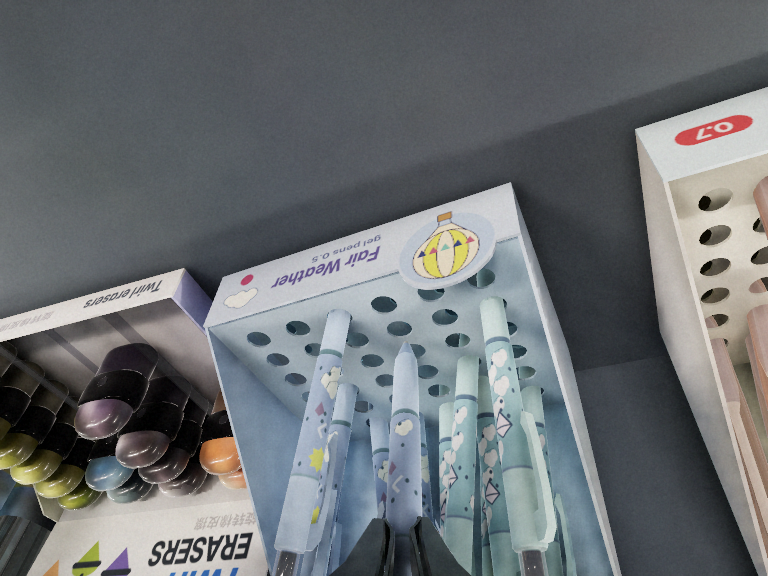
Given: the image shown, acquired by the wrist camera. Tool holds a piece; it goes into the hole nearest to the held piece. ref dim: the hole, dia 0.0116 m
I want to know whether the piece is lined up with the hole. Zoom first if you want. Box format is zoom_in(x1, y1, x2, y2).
zoom_in(350, 280, 470, 400)
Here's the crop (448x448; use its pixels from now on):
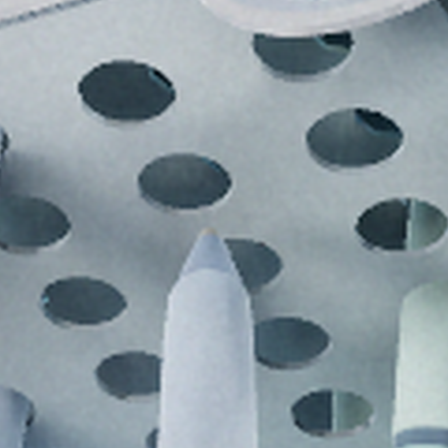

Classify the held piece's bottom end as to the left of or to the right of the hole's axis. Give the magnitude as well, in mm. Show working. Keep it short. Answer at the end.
Leading end at (210, 235), hole at (184, 184)
Gap along the axis ≈ 5.8 mm
Pushed straight in, it lands at (210, 199)
Its miss has a component of 26.5 px right
Scale that way ≈ 8.11 px/mm
Offset = 26.5 / 8.11 = 3.3 mm
Answer: Right, 3.3 mm

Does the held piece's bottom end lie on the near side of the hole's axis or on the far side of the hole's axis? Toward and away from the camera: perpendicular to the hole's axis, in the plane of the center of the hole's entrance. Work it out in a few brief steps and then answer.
Leading end at (210, 235), hole at (184, 184)
Gap along the axis ≈ 5.8 mm
Pushed straight in, it lands at (210, 199)
Its miss has a component of 13.7 px to the far side
Scale that way ≈ 5.38 px/mm
Offset = 13.7 / 5.38 = 2.5 mm
Answer: Far side

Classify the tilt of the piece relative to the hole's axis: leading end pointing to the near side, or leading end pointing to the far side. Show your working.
If it were straight, the piece would be seen about 50° from end-on
It's seen about 34° from end-on
Its rear end leans 50 - 34 = 16° to the near side, so its leading end points to the far side
Answer: Far side

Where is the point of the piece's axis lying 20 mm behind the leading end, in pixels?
(208, 335)

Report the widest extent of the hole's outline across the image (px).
95 px

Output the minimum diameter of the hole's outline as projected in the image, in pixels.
63 px

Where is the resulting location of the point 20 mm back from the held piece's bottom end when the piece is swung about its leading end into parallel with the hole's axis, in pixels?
(207, 369)
